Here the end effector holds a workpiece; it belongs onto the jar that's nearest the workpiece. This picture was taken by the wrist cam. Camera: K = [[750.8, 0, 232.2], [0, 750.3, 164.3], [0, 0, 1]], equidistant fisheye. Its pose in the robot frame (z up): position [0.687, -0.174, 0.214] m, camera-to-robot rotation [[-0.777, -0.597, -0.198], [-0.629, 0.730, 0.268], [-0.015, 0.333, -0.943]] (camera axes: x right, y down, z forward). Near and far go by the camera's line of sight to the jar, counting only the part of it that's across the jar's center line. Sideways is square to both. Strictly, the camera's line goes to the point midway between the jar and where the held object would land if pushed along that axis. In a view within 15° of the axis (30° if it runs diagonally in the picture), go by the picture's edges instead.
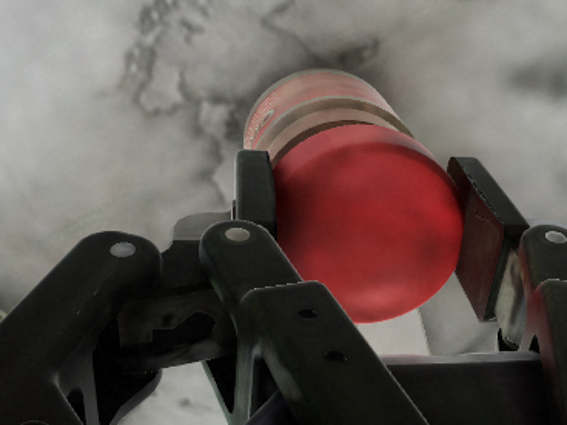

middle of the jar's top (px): x=347, y=202
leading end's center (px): x=356, y=216
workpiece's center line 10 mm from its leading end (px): x=365, y=237
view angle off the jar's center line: 23.5°
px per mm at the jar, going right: 4.2
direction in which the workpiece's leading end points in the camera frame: [-0.03, -0.39, 0.92]
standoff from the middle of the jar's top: 10 mm
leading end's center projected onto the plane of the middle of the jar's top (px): x=350, y=198
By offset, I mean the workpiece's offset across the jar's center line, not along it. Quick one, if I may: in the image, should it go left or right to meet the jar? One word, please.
left
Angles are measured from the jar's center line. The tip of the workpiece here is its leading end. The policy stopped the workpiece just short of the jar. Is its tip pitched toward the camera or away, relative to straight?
Its tip is pitched toward the camera.
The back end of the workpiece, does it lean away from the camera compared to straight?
Yes
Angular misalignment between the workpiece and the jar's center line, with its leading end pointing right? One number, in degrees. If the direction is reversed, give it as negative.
-1.5
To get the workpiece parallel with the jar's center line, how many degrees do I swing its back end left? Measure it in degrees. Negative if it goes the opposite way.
1.5
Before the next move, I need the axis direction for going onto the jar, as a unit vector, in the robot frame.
[0.00, 0.00, -1.00]
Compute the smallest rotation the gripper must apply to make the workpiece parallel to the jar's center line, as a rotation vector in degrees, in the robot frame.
[1, 4, 0]
